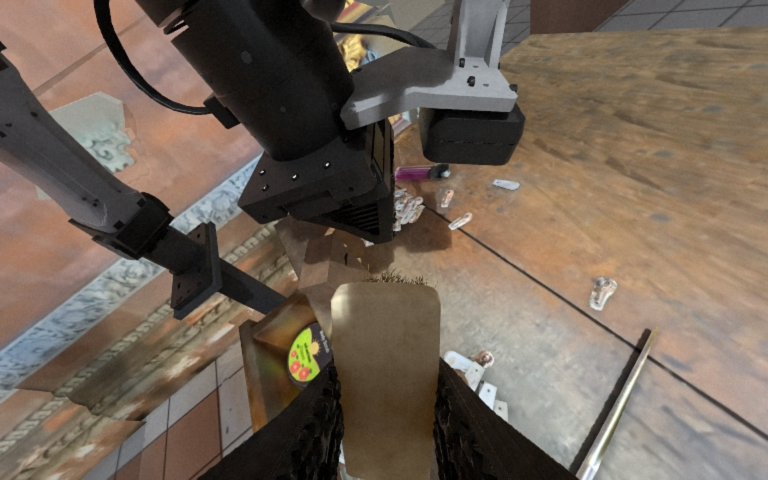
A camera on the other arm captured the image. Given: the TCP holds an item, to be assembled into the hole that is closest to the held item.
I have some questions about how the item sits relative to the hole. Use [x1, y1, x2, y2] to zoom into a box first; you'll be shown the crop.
[300, 200, 400, 300]
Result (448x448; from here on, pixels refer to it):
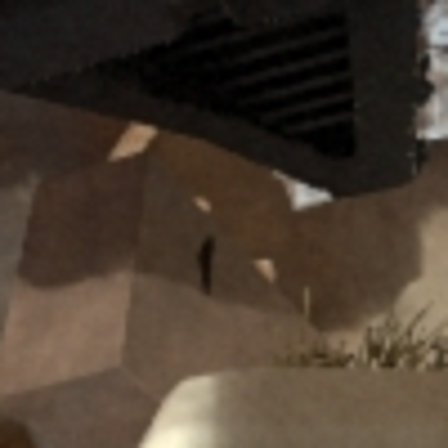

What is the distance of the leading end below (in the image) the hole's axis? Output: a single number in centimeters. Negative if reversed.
-0.83
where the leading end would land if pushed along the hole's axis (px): (182, 223)
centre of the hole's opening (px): (205, 261)
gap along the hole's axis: 2.44 cm
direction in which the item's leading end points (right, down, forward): [-0.88, 0.31, 0.36]
